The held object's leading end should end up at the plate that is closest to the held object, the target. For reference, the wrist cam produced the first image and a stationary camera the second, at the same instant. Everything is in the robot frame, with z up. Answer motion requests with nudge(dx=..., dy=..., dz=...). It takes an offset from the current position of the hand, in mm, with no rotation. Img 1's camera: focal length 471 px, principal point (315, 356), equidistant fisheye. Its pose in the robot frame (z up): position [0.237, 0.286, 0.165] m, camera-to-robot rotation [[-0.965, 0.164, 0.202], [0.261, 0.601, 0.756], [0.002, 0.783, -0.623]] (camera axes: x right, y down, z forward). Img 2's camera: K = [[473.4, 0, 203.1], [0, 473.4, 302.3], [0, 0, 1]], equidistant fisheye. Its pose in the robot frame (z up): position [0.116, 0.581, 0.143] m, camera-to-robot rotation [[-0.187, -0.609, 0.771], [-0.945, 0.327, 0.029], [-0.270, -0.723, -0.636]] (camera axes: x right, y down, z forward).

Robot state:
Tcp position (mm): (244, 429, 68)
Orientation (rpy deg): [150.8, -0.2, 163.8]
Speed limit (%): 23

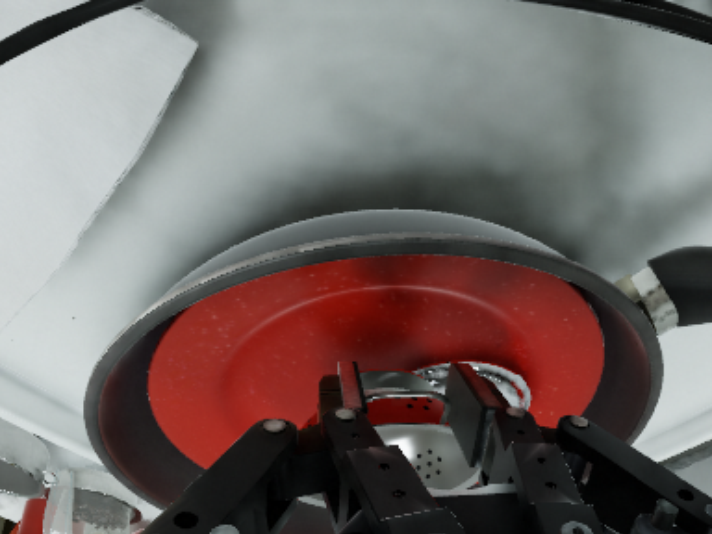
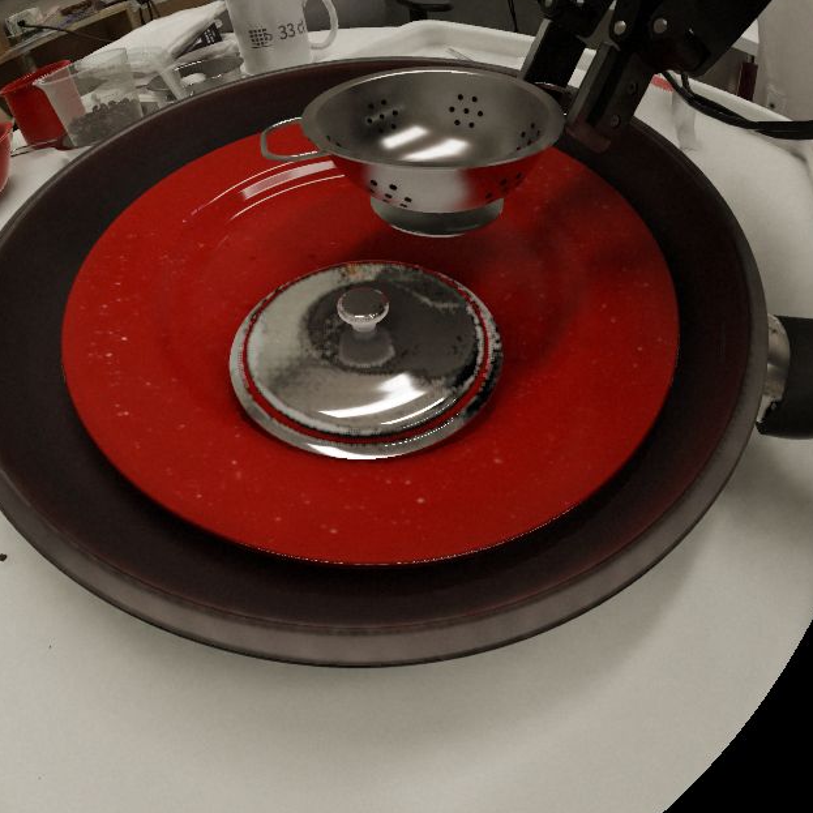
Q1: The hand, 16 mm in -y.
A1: nudge(dx=0, dy=-16, dz=0)
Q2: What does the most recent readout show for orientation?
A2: [150.8, -0.2, 163.8]
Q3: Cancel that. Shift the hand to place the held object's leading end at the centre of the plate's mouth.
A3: nudge(dx=3, dy=33, dz=-7)
